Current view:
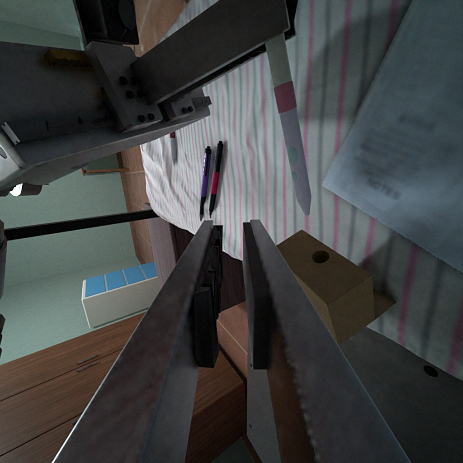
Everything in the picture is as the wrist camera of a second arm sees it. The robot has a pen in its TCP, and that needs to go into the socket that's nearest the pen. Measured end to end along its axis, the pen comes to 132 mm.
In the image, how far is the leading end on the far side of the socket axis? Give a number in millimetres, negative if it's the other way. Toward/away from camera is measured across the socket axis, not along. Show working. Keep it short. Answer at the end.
Leading end at [307, 214], socket at [320, 256]
Gap along the axis ≈ 27.1 mm
Pushed straight in, it lands at [314, 244]
Its miss has a component of 13.5 px farther from the camera
Scale that way ≈ 1.03 px/mm
Offset = 13.5 / 1.03 = 13.1 mm
Answer: 13.1
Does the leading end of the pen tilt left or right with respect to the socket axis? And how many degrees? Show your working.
Leading end at [307, 214]
50 mm back along its center line: [292, 134]
If it were straight, that would be at [287, 139]
The difference has a component of 6.2 px right
At about 2.01 px/mm, that's 6.2 / 2.01 = 3.1 mm
Its tail end leans asin(3.1 / 50) = 4° that way, so its leading end points left
Answer: left, 4°
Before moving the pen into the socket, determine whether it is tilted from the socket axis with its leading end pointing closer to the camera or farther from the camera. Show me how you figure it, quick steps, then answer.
Leading end at [307, 214]
50 mm back along its center line: [292, 134]
If it were straight, that would be at [287, 139]
The difference has a component of 4.1 px farther from the camera
At about 0.55 px/mm, that's 4.1 / 0.55 = 7.5 mm
Its tail end leans asin(7.5 / 50) = 9° that way, so its leading end points closer to the camera
Answer: closer
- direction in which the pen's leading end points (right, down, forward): [0.32, 0.84, 0.44]
